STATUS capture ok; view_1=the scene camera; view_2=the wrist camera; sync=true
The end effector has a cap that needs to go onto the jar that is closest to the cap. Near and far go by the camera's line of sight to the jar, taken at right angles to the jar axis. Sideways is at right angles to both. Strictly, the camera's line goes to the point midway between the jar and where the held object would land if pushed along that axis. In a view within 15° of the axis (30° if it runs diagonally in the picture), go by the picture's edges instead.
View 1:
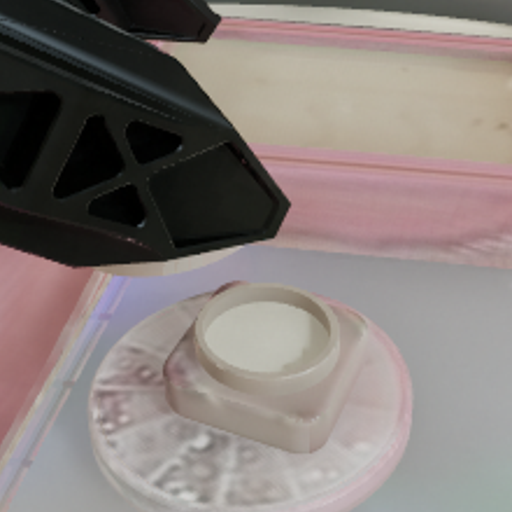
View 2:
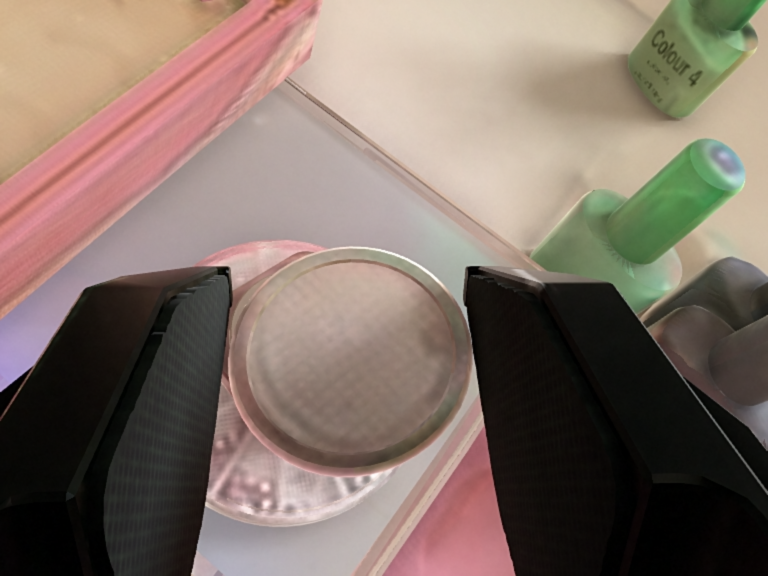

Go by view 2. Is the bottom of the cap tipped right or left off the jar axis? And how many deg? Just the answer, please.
Right, 7°

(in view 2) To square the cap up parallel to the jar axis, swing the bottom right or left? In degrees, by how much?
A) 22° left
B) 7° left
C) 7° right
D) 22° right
B

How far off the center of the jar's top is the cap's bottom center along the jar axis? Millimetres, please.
30.5 mm

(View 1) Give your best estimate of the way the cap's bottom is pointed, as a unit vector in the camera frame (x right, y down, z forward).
[0.16, 0.87, 0.46]

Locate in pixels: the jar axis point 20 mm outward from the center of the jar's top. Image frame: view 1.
[266, 235]

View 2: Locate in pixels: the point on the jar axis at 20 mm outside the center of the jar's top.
[320, 281]

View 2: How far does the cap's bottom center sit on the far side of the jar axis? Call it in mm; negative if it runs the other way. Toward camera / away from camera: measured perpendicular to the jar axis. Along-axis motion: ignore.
-14.9

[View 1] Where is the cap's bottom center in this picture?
[170, 222]

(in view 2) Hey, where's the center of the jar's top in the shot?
[302, 328]

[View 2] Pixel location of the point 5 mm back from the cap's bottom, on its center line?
[352, 355]

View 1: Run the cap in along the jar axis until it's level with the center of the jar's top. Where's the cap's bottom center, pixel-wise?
[181, 369]

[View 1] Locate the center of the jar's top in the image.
[267, 327]

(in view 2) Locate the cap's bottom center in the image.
[351, 364]

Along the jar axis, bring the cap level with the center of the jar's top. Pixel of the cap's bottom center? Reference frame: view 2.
[315, 422]

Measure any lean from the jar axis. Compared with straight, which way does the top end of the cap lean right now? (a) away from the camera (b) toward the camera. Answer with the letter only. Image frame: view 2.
b

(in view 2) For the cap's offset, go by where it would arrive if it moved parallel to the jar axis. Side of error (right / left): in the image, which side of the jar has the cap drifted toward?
Right

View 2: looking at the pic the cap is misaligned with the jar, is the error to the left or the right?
to the right

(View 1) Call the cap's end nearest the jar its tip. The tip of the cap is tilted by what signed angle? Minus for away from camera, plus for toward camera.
+7°

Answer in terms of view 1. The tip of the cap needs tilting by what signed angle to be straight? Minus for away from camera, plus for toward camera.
-7°
